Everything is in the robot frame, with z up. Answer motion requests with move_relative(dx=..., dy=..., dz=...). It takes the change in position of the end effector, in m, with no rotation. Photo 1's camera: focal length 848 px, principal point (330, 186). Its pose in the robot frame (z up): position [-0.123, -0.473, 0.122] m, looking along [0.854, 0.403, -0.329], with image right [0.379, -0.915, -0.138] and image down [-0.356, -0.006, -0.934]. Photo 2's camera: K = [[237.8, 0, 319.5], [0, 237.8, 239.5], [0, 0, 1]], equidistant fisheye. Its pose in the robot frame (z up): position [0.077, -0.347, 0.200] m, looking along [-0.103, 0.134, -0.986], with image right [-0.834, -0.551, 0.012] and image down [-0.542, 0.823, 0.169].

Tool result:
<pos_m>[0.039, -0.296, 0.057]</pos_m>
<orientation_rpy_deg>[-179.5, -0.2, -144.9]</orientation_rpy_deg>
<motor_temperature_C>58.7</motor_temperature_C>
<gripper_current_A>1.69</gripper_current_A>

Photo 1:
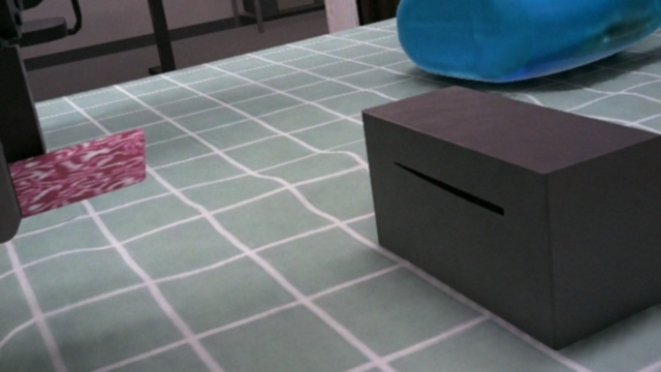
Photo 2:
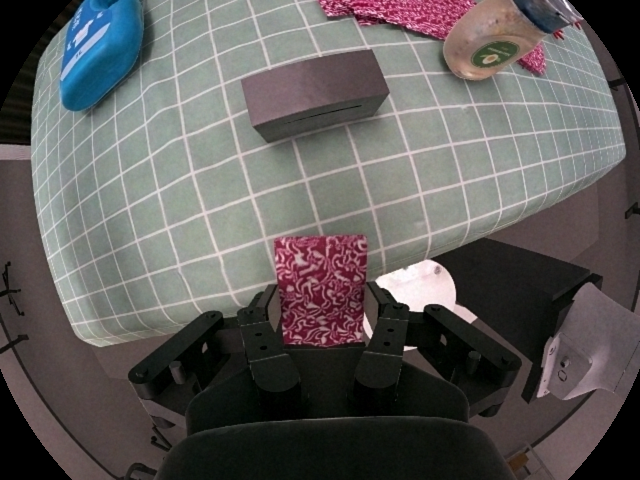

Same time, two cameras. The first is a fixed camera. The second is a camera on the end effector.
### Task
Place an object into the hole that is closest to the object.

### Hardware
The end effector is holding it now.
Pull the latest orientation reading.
[-179.5, -0.2, -144.9]
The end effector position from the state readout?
[0.039, -0.296, 0.057]
